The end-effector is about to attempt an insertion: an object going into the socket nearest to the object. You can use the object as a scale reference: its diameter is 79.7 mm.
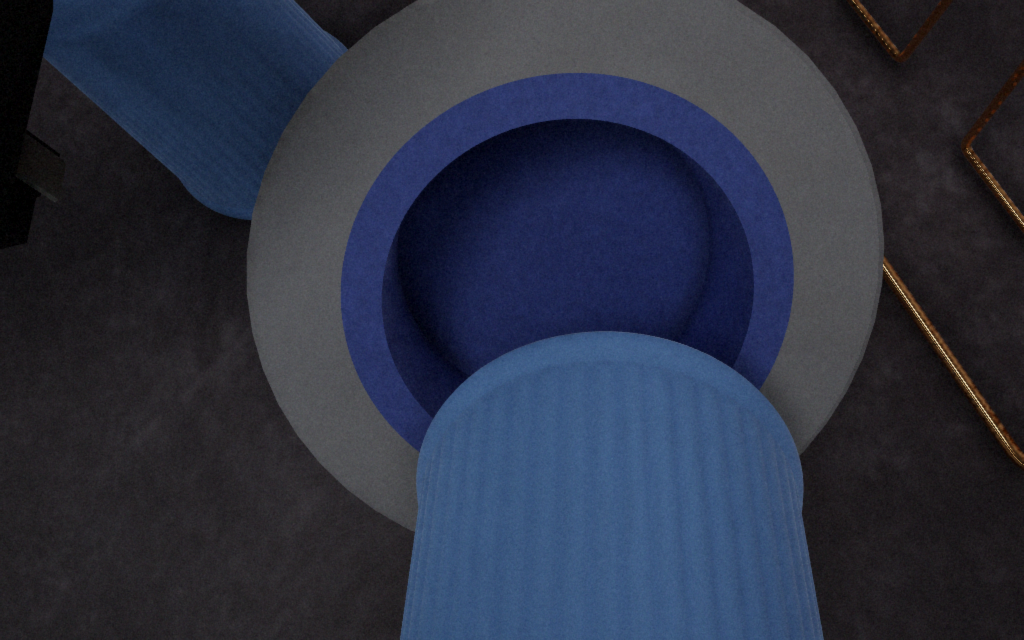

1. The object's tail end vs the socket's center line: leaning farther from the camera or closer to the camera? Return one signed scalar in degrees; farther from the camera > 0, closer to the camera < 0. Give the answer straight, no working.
2
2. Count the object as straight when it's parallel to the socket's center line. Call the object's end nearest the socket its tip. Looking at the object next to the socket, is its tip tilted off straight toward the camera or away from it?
Its tip is tilted off toward the camera.
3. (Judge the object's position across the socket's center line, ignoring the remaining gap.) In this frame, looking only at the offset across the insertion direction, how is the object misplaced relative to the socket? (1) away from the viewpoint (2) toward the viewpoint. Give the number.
1
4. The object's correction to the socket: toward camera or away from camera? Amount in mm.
Toward camera, 34.0 mm.
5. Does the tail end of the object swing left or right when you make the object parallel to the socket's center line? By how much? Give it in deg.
right, 9 degrees
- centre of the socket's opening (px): (568, 308)
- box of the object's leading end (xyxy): [419, 329, 800, 629]
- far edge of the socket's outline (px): (609, 461)
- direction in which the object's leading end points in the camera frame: [0.10, -0.46, 0.88]
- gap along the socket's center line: 22.2 mm
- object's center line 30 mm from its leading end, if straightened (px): (630, 597)
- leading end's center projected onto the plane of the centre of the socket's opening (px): (590, 440)
